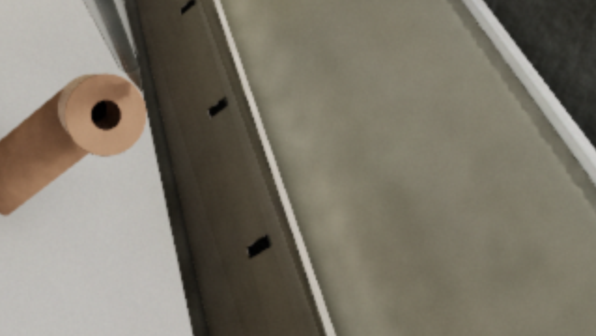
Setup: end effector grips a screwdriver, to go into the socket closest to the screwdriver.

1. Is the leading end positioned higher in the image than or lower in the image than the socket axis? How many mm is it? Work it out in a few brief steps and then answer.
Leading end at x=138, y=86, socket at x=106, y=115
Gap along the axis ≈ 2.0 mm
Pushed straight in, it lands at x=137, y=86
Its miss has a component of 28.9 px up in the image
Scale that way ≈ 4.93 px/mm
Offset = 28.9 / 4.93 = 5.9 mm
=> 5.9 mm higher

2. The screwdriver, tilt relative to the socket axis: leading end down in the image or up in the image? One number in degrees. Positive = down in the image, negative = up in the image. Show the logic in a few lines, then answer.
Leading end at x=138, y=86
30 mm back along its center line: x=115, y=28
If it were straight, that would be at x=164, y=88
The difference has a component of 60.3 px up in the image
At about 6.04 px/mm, that's 60.3 / 6.04 = 10.0 mm
Its rear end leans asin(10.0 / 30) = 19° that way, so its leading end points down in the image
=> 19

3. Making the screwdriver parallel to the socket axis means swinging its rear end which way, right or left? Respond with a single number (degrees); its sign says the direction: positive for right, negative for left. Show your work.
Leading end at x=138, y=86
30 mm back along its center line: x=115, y=28
If it were straight, that would be at x=164, y=88
The difference has a component of 46.4 px left
At about 5.99 px/mm, that's 46.4 / 5.99 = 7.7 mm
Its rear end leans asin(7.7 / 30) = 15° that way, so its leading end points right
=> 15

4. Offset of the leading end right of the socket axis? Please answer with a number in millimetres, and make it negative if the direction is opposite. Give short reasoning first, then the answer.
Leading end at x=138, y=86, socket at x=106, y=115
Gap along the axis ≈ 2.0 mm
Pushed straight in, it lands at x=137, y=86
Its miss has a component of 31.3 px right
Scale that way ≈ 4.89 px/mm
Offset = 31.3 / 4.89 = 6.4 mm
=> 6.4
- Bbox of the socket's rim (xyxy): [91, 100, 120, 130]
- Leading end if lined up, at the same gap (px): x=107, y=115
